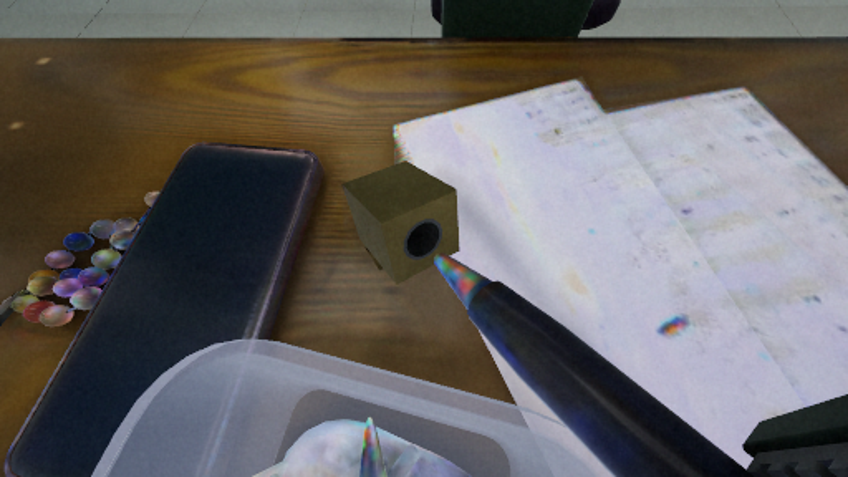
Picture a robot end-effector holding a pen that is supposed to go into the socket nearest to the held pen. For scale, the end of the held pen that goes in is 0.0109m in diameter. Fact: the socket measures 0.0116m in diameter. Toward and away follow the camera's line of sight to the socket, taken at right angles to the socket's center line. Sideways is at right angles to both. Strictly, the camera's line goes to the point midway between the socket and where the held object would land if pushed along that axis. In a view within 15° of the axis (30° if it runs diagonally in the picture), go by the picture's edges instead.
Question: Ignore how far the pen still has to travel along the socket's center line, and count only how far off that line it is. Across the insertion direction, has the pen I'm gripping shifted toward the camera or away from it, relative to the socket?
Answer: It has shifted toward the camera.
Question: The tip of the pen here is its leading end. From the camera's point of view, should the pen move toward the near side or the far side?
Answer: Toward the far side.
